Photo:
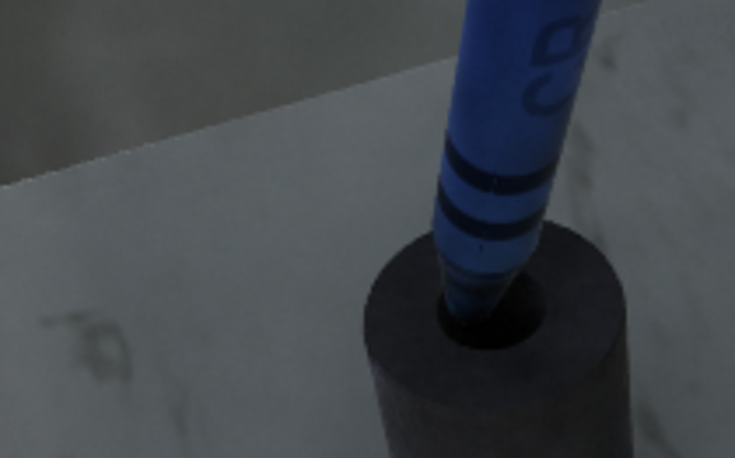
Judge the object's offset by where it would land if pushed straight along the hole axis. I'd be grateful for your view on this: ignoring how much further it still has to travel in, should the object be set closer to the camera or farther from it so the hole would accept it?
farther
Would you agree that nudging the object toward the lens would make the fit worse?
Yes
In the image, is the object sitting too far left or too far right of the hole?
Left
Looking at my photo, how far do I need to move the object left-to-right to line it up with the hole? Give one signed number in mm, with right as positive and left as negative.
+2 mm
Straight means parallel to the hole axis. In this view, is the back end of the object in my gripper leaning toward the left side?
No
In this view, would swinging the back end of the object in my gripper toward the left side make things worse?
No
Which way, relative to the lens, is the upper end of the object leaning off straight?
Toward the lens
